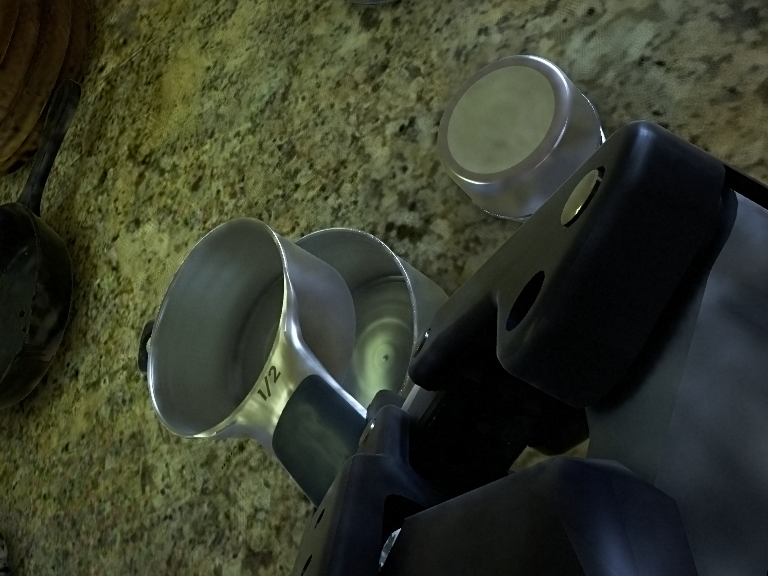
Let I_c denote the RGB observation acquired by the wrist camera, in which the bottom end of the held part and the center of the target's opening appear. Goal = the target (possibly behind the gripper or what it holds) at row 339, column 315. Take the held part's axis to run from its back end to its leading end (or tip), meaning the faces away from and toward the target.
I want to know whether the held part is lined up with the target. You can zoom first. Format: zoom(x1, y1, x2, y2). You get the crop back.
zoom(60, 70, 510, 520)
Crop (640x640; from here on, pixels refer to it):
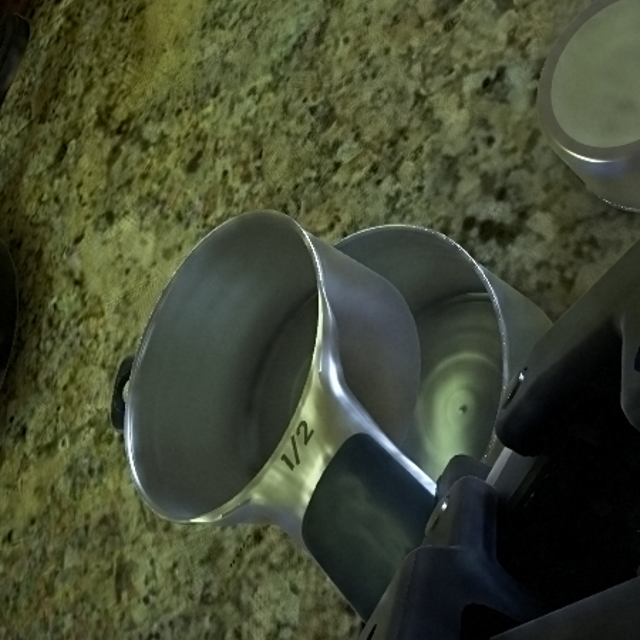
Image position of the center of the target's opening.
[364, 383]
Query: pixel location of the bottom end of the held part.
[329, 394]
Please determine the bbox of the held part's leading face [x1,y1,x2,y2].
[248, 274, 424, 526]
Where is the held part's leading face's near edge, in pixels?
[416, 416]
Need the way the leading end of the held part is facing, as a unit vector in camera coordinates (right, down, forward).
[0.64, 0.30, 0.70]
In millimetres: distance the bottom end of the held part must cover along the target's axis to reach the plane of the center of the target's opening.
7 mm
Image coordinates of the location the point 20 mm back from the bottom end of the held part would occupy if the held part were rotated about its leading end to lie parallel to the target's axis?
[270, 381]
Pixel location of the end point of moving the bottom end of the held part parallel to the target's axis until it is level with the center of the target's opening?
[347, 399]
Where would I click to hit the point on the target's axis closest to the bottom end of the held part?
[345, 378]
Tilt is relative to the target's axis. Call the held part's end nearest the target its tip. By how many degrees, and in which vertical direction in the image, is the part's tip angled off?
3° down
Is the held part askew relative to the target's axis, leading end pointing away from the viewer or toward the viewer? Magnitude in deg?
7 degrees toward
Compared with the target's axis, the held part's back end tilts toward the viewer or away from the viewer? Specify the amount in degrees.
7 degrees away
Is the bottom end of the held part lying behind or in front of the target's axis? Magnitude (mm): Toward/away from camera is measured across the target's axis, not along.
4 mm behind
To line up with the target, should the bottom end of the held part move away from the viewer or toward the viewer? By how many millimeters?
4 mm toward
